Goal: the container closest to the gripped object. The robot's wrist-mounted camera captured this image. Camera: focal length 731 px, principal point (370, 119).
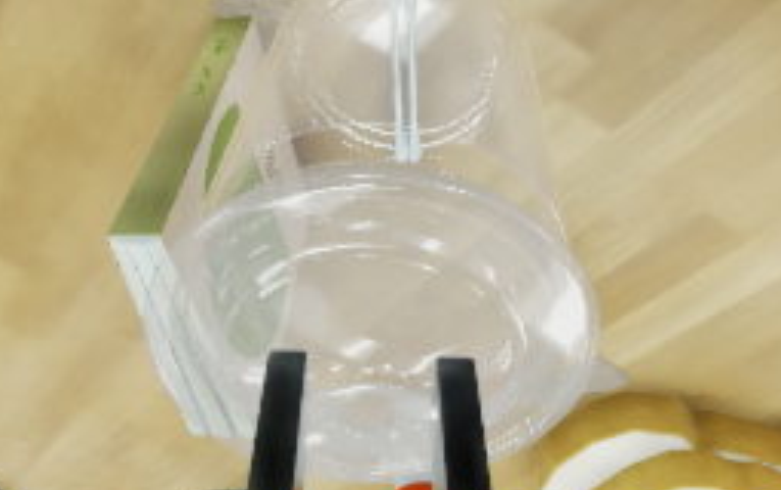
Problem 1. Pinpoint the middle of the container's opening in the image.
(381, 266)
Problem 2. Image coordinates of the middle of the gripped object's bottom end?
(372, 311)
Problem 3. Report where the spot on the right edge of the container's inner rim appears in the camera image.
(561, 285)
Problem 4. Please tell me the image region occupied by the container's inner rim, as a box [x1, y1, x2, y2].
[203, 126, 565, 370]
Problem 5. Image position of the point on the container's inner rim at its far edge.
(370, 369)
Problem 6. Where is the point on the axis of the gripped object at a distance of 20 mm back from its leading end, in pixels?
(370, 389)
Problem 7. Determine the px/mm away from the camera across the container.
2.7
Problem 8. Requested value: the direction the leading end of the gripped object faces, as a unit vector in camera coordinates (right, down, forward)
[0.02, -0.54, 0.84]
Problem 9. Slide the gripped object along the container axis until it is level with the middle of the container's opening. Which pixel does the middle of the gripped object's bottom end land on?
(378, 252)
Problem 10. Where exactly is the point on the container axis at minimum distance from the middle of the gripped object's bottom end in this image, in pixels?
(375, 325)
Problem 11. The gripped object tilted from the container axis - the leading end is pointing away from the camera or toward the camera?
away
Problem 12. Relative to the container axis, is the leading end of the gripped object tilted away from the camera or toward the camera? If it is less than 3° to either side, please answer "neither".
away
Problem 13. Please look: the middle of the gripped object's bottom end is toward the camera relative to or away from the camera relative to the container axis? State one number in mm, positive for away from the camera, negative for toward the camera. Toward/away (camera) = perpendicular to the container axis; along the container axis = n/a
-4.7
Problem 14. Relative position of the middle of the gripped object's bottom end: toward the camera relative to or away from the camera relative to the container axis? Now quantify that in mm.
4.7 mm toward
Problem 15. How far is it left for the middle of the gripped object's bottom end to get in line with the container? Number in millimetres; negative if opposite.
-1.0
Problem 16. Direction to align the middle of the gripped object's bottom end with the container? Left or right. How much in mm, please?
1.0 mm right
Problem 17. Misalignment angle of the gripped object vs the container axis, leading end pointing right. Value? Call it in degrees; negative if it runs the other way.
-3.5
